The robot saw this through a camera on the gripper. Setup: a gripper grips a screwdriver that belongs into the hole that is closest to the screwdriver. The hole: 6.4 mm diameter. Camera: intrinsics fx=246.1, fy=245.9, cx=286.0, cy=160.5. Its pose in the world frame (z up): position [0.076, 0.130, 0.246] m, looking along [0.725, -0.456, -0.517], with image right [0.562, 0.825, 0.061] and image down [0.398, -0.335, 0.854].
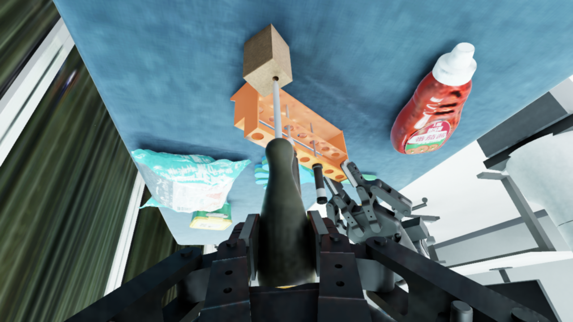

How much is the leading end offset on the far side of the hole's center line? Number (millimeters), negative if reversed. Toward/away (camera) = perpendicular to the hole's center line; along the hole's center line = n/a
-0.3
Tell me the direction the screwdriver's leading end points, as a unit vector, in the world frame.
[0.08, -0.06, -0.99]
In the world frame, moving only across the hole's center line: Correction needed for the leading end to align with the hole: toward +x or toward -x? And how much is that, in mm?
+x, 0.4 mm
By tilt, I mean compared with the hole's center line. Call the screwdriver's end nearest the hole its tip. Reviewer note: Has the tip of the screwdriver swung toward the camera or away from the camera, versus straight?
The tip has swung 6° away from the camera.
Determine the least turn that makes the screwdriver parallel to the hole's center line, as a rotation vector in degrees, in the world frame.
[3, 5, 0]
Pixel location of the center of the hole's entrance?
(275, 78)
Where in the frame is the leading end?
(275, 81)
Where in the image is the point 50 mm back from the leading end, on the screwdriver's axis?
(277, 117)
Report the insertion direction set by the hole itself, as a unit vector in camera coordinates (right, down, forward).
[-0.06, -0.85, 0.52]
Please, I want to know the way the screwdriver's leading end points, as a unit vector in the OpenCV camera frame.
[-0.06, -0.80, 0.60]
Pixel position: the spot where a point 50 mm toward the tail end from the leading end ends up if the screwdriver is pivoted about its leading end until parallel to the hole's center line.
(277, 121)
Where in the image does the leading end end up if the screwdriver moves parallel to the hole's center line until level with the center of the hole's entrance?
(275, 78)
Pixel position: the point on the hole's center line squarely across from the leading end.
(275, 81)
